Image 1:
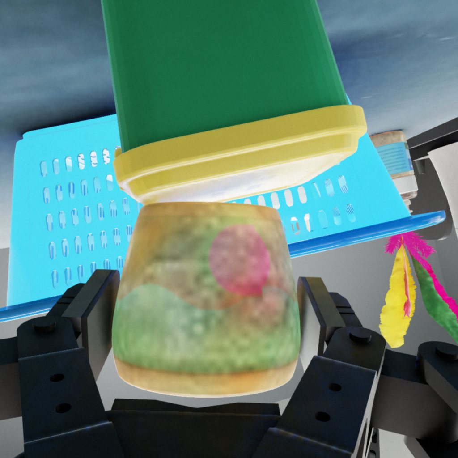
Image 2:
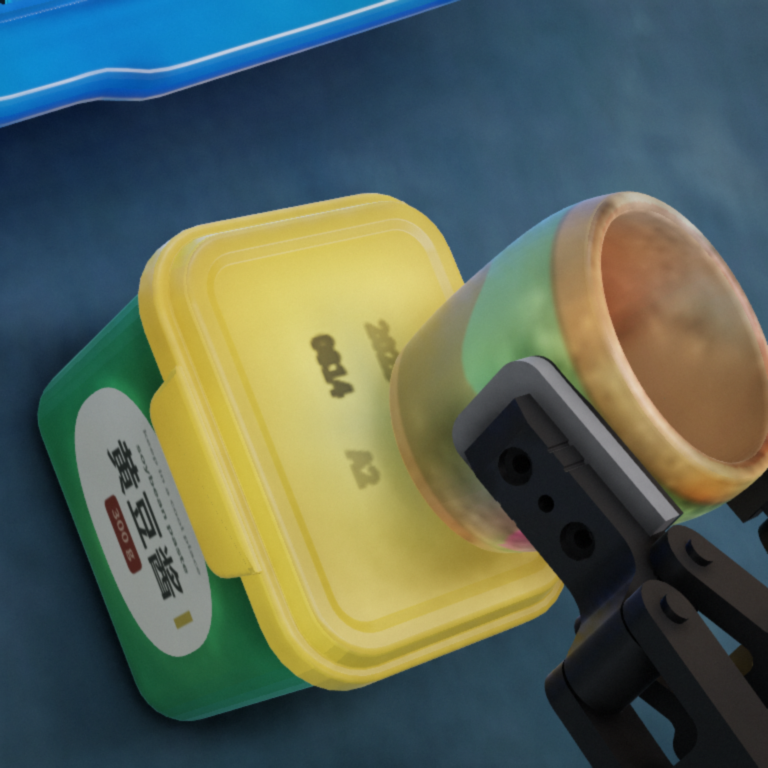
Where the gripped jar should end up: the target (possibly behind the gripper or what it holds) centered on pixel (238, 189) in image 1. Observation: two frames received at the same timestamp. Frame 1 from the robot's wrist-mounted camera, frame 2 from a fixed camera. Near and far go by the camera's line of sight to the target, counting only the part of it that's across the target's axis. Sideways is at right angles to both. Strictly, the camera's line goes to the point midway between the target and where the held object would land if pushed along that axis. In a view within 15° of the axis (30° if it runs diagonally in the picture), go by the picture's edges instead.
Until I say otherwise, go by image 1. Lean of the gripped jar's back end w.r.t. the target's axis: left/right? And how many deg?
Left, 13.8°
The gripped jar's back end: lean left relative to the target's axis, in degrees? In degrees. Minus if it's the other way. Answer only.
+13.8
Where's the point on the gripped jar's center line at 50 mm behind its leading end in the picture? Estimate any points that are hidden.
[206, 362]
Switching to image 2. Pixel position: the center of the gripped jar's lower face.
[466, 444]
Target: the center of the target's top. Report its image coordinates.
[385, 415]
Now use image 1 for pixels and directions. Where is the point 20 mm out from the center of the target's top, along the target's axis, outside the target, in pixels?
[251, 244]
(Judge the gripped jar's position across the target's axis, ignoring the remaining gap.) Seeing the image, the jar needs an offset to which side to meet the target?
The right
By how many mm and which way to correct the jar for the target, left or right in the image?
11 mm right
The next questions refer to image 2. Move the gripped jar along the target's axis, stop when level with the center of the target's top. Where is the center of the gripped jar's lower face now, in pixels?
[450, 452]
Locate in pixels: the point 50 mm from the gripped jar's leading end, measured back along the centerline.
[677, 339]
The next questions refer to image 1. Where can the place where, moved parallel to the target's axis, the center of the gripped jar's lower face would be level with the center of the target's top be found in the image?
[206, 192]
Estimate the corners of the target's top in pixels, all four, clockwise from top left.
[127, 195], [372, 144], [303, 185], [156, 216]
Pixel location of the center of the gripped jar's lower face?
[210, 207]
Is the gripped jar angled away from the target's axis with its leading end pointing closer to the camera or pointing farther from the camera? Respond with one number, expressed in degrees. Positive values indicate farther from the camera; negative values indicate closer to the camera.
+0.8
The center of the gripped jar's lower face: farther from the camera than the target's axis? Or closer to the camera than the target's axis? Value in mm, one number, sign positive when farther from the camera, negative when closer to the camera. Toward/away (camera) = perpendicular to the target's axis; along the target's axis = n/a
-11
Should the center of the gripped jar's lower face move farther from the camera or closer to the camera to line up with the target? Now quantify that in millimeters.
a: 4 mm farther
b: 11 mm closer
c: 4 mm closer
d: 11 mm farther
d
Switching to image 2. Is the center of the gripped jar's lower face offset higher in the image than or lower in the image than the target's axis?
Lower
